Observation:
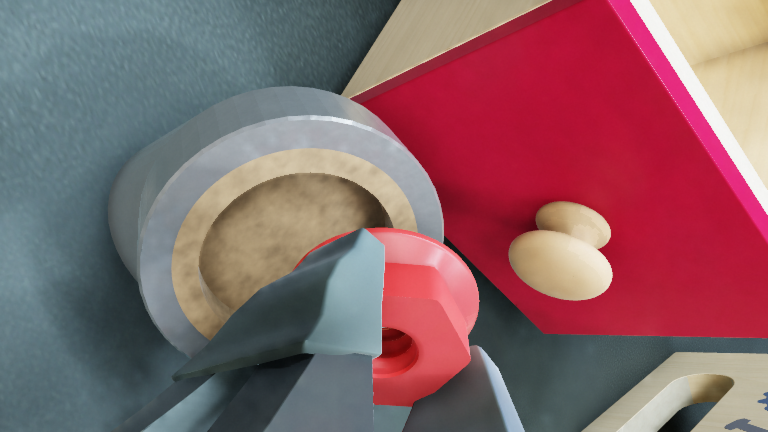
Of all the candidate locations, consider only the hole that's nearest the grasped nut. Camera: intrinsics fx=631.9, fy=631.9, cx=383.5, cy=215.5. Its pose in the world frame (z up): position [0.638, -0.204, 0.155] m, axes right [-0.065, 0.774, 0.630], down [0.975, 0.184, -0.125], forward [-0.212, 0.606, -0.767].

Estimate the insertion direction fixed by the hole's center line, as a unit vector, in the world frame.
[-0.61, 0.18, -0.77]
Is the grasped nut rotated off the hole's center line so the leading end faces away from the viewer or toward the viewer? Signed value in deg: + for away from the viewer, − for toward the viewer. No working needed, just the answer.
-1.4
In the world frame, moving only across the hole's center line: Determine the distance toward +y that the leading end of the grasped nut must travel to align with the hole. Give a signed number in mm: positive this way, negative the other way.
-10.5
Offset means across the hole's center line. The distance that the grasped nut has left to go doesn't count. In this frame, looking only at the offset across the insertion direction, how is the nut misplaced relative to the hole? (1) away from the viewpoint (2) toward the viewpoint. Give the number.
1
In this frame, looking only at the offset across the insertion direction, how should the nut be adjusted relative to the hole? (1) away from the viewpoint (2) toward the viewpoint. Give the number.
2
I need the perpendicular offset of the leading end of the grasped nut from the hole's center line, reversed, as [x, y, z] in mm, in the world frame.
[2.7, -10.5, -4.7]
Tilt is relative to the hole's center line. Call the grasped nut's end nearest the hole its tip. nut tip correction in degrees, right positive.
-19.0
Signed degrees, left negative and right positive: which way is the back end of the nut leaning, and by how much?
-19.0°
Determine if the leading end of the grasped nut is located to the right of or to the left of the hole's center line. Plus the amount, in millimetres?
11.1 mm right
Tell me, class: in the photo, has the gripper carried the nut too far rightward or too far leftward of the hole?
It has carried it too far rightward.
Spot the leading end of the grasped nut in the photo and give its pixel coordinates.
(381, 302)
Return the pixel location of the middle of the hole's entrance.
(301, 263)
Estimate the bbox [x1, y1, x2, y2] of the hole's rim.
[199, 173, 396, 342]
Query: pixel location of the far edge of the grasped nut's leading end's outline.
(407, 364)
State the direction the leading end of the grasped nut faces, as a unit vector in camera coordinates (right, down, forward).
[0.01, -0.59, 0.81]
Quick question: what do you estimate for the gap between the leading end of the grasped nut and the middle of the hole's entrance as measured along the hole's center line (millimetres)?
16.7
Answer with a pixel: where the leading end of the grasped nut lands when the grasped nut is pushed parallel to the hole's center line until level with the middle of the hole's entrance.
(357, 256)
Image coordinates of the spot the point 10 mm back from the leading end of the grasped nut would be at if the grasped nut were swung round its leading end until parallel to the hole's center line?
(398, 336)
